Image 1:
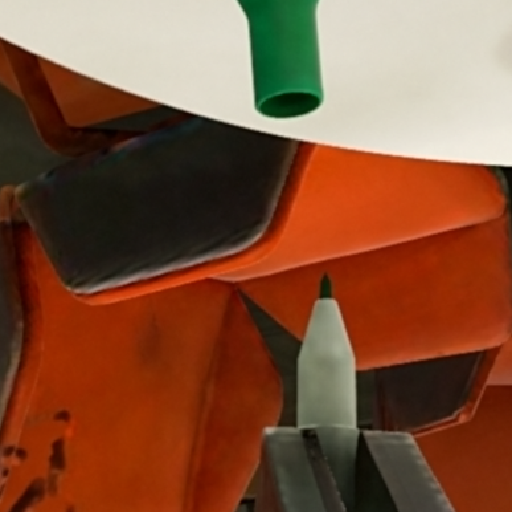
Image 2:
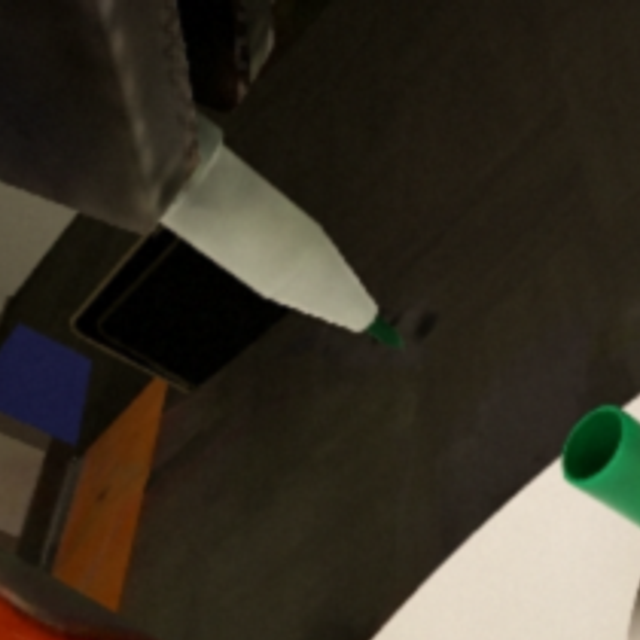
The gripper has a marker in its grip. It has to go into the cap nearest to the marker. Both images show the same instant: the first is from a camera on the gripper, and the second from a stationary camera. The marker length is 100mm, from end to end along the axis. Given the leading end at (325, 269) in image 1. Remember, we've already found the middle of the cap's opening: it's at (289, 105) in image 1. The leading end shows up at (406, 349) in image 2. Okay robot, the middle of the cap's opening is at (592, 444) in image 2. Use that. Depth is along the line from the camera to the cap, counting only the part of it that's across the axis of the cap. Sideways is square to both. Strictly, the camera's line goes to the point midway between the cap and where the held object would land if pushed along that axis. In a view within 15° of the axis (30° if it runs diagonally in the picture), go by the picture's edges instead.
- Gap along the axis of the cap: 27.0 mm
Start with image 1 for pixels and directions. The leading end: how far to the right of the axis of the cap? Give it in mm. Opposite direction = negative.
3.3
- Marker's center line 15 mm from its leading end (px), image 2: (282, 253)
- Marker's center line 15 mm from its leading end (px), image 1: (326, 366)
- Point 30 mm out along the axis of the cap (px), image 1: (305, 290)
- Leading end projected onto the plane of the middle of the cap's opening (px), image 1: (310, 103)
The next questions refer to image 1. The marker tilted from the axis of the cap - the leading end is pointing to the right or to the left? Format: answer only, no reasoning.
Right
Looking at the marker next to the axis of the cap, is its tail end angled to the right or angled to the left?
Left
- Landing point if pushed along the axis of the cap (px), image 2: (588, 468)
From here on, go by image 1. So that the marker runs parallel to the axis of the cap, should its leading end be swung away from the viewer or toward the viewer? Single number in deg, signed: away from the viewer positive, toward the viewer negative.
-1.3
